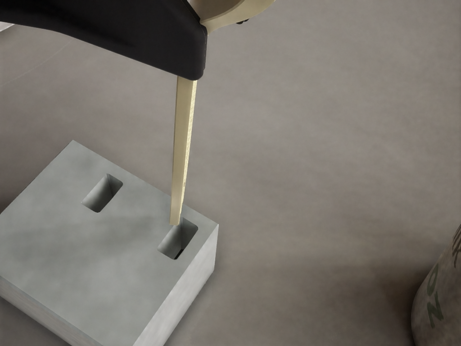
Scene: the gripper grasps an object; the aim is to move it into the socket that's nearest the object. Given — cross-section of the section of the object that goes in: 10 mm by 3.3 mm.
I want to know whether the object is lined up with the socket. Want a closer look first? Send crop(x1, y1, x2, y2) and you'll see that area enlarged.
crop(90, 150, 240, 300)
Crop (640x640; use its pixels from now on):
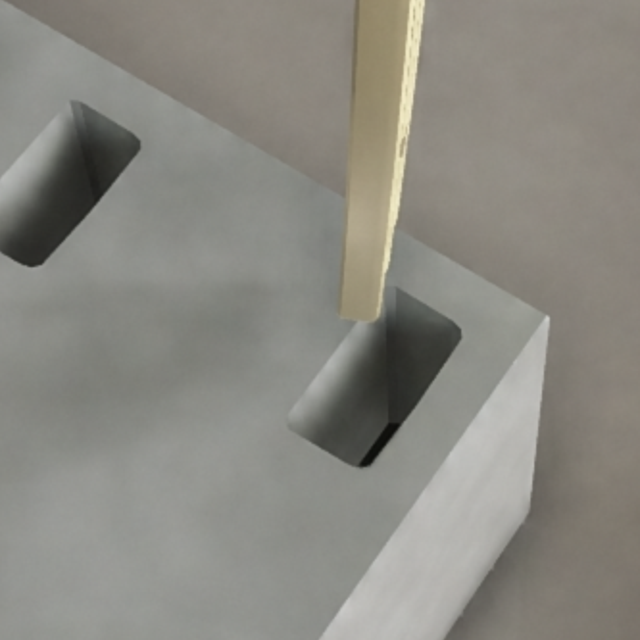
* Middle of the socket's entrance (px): (377, 376)
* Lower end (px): (367, 266)
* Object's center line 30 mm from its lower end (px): (387, 83)
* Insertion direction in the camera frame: [-0.07, 0.53, 0.85]
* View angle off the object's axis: 23 degrees
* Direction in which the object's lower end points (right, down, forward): [-0.13, 0.46, 0.88]
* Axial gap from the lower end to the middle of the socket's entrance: 8 mm
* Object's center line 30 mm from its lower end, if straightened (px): (358, 49)
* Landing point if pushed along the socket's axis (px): (369, 314)
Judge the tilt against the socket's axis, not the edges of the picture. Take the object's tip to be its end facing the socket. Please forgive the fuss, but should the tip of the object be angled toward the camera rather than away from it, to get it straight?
Yes
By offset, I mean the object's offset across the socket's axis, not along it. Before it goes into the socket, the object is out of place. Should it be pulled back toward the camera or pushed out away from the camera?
Pulled back
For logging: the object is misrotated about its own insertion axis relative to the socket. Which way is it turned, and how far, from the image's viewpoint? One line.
counterclockwise 25 degrees
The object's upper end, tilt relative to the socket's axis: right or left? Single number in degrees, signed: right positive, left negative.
3
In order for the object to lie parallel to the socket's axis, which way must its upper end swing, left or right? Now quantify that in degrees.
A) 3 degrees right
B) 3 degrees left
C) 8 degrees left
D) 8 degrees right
B
